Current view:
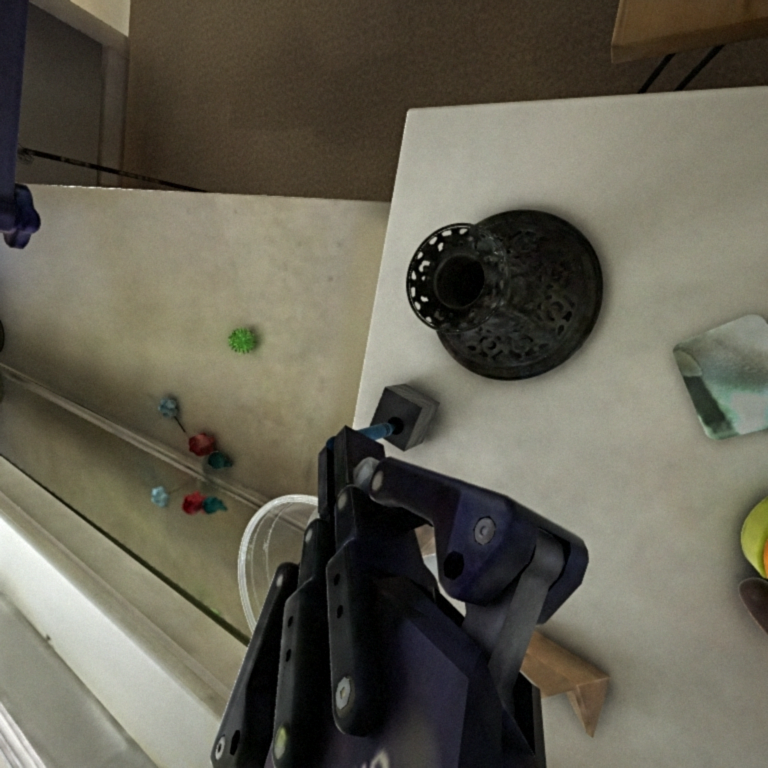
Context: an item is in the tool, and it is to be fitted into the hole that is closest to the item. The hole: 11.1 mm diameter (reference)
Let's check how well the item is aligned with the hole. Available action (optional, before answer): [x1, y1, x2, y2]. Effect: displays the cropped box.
[330, 380, 430, 480]
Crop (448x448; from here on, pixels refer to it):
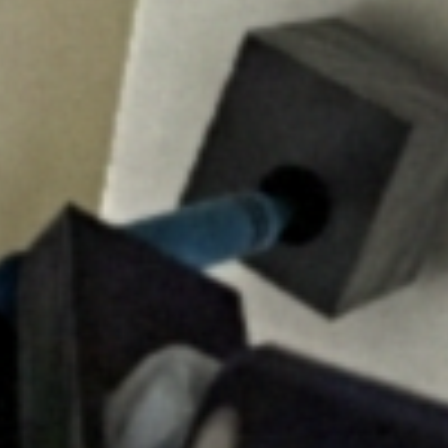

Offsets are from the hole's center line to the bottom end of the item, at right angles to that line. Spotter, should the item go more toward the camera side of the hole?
Yes

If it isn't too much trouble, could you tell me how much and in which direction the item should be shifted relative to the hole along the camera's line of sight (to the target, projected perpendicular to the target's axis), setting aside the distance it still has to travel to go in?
1.8 mm toward the camera

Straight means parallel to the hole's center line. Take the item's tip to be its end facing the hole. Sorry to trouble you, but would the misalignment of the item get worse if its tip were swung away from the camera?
Yes

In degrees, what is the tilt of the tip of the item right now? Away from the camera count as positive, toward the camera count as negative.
+11°
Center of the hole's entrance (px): (292, 204)
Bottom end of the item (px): (281, 211)
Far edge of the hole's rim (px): (258, 216)
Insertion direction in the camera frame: [0.50, -0.07, 0.86]
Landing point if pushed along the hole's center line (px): (282, 211)
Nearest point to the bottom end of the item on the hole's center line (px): (290, 205)
